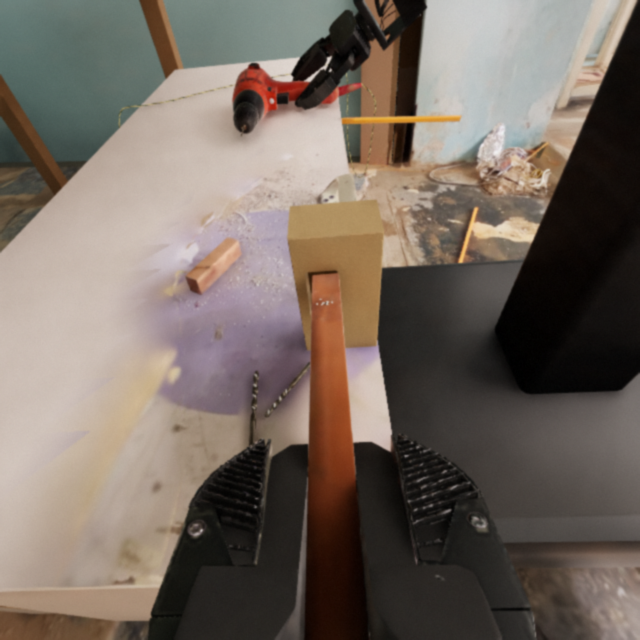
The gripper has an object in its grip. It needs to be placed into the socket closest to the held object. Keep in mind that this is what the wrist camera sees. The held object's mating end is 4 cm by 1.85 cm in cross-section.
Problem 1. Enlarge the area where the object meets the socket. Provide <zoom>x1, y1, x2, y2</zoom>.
<zoom>220, 180, 520, 480</zoom>
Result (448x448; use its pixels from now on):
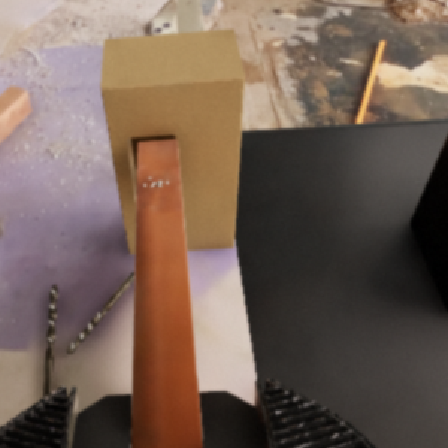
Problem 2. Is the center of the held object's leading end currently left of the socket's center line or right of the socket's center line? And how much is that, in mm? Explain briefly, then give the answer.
Leading end at [160, 175], socket at [154, 171]
Gap along the axis ≈ 5.5 mm
Pushed straight in, it lands at [160, 167]
Its miss has a component of 6.3 px right
Scale that way ≈ 2.04 px/mm
Offset = 6.3 / 2.04 = 3.1 mm
Answer: 3.1 mm right
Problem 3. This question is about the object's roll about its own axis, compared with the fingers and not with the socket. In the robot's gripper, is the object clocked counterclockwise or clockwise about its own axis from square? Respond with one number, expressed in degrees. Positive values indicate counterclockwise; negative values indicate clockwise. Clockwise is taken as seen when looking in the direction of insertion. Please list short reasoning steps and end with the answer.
Across its leading end, its midline runs from [141, 177] to [179, 174]
Square in the fingers, that would run from [141, 176] to [180, 174]
So it's rolled about 2° counterclockwise
Answer: 2
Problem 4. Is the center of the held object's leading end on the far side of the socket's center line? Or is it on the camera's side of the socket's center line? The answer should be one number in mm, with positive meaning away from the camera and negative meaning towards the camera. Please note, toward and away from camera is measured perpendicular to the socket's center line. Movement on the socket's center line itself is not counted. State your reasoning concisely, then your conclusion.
Leading end at [160, 175], socket at [154, 171]
Gap along the axis ≈ 5.5 mm
Pushed straight in, it lands at [160, 167]
Its miss has a component of 3.0 px towards the camera
Scale that way ≈ 1.48 px/mm
Offset = 3.0 / 1.48 = 2.0 mm
Answer: -2.0
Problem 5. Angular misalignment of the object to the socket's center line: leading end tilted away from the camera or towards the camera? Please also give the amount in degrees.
8° away
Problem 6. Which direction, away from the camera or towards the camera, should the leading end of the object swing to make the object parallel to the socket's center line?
Towards
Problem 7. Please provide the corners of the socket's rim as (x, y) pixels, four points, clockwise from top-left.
[126, 138], [175, 134], [179, 200], [135, 203]
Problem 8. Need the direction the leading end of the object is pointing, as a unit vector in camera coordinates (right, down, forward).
[0.00, -0.64, 0.77]
